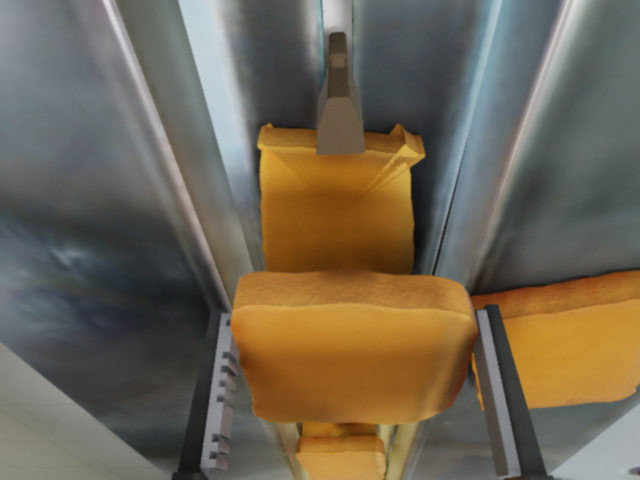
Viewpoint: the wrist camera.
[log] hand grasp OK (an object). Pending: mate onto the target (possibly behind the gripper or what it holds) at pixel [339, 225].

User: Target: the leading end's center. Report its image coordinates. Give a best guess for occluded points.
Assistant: (352, 344)

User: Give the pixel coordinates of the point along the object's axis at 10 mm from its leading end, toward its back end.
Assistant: (352, 370)

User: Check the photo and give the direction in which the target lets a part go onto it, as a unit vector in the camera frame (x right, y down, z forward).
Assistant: [0.02, -0.73, 0.68]

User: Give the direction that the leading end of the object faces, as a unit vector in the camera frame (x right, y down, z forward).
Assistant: [0.02, -0.74, 0.67]

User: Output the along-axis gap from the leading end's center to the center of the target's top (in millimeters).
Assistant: 41.3

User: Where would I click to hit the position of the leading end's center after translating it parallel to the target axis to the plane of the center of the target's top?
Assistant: (349, 260)

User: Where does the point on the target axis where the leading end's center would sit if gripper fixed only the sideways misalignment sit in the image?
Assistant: (340, 312)

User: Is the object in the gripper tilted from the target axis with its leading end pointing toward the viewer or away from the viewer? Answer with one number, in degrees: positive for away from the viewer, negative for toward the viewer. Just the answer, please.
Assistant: -0.9

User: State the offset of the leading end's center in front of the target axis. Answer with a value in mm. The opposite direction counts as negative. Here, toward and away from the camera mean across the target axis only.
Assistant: -22.0
